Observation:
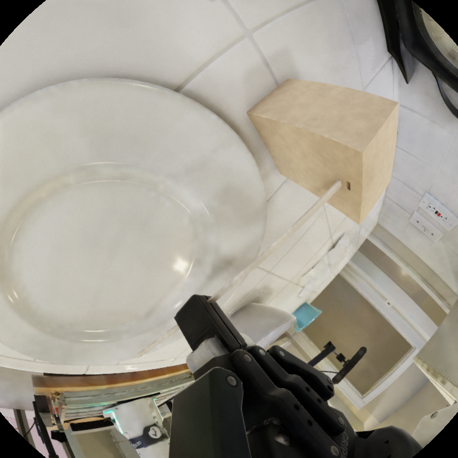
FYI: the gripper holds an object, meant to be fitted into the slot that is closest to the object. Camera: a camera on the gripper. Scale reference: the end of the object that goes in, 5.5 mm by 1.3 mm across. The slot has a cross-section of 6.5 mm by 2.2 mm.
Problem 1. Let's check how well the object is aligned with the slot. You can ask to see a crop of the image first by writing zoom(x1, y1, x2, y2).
zoom(280, 150, 380, 250)
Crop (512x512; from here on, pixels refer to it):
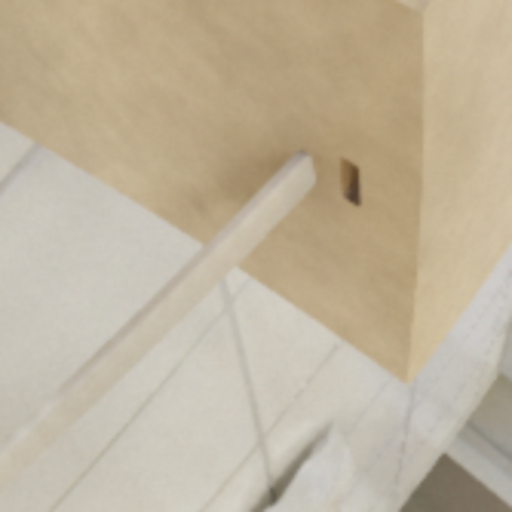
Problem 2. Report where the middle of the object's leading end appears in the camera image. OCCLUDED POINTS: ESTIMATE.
(308, 165)
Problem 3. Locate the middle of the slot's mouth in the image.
(350, 182)
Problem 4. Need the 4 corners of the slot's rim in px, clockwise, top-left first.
(339, 155), (359, 166), (360, 208), (342, 196)
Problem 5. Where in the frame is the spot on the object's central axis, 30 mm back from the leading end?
(89, 383)
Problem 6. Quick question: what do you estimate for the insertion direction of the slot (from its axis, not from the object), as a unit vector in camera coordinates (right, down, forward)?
[0.69, -0.72, -0.07]
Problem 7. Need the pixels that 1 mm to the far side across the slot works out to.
4.9
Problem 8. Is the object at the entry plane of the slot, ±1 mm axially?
yes
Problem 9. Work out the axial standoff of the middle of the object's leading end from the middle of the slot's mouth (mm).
0.8 mm
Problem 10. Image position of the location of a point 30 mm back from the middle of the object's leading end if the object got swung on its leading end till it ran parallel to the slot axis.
(108, 396)
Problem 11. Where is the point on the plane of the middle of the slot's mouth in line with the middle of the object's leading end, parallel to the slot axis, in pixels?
(313, 159)
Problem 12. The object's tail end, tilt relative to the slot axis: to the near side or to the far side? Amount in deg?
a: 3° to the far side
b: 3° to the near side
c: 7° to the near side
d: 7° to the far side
d
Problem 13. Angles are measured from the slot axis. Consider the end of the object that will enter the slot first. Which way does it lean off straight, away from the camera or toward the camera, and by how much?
Toward the camera, 7°
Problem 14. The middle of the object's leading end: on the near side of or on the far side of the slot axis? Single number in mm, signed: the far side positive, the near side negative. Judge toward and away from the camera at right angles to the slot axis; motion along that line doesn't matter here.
1.6
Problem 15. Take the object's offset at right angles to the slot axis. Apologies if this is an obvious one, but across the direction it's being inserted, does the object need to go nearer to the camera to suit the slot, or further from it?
nearer
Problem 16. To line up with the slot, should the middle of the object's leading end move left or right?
right
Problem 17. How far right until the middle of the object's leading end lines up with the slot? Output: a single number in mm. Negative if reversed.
4.1
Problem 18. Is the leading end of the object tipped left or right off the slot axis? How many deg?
right, 4°
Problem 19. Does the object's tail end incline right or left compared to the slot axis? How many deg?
left, 4°
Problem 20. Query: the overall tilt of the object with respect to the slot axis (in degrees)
8°
